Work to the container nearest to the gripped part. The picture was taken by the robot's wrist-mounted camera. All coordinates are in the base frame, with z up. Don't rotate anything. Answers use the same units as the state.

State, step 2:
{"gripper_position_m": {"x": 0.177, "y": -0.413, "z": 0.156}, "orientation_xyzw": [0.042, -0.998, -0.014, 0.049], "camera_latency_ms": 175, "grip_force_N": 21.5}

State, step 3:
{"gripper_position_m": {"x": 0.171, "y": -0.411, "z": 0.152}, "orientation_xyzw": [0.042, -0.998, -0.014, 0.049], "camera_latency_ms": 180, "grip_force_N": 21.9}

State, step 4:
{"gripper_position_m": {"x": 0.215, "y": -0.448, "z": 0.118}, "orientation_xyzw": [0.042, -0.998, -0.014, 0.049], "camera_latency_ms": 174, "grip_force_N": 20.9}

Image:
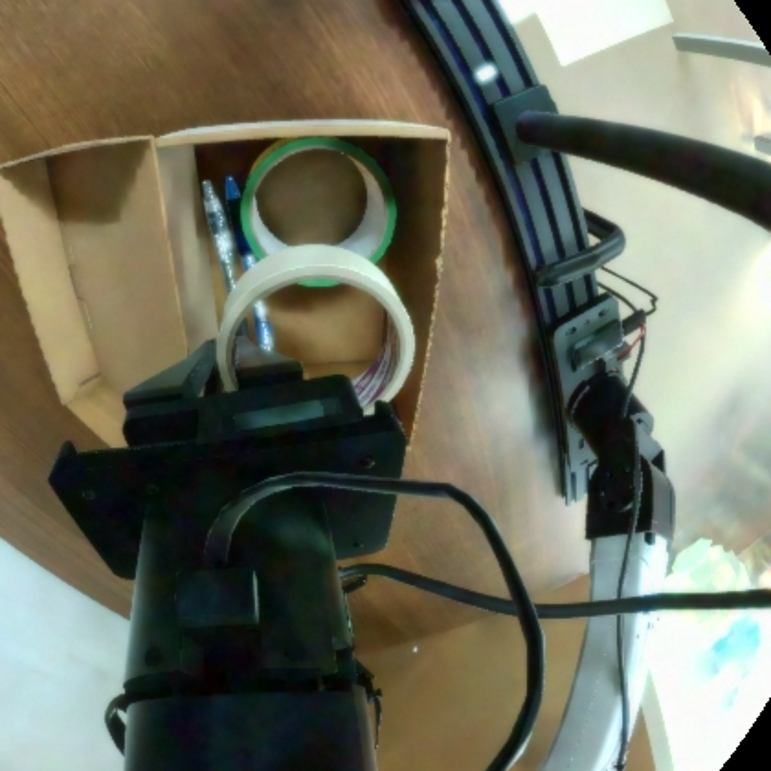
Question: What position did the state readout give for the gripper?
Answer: {"x": 0.215, "y": -0.448, "z": 0.118}

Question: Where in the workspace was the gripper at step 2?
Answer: {"x": 0.177, "y": -0.413, "z": 0.156}

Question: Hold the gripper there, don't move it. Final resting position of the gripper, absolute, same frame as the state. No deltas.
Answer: {"x": 0.215, "y": -0.448, "z": 0.118}
